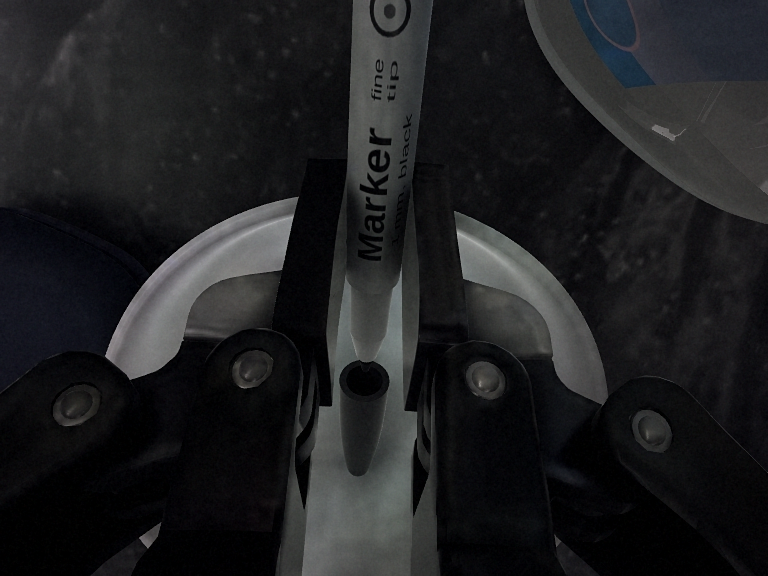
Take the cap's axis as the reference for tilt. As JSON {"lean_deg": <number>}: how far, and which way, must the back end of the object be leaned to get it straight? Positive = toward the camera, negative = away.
{"lean_deg": -2}

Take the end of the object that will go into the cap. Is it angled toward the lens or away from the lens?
Away from the lens

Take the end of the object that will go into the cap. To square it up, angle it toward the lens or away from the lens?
Toward the lens

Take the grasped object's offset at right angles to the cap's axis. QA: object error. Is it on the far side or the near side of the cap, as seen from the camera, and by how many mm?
Near side, 2 mm

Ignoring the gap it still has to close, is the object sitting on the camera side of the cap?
Yes

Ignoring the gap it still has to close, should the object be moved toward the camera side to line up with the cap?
No
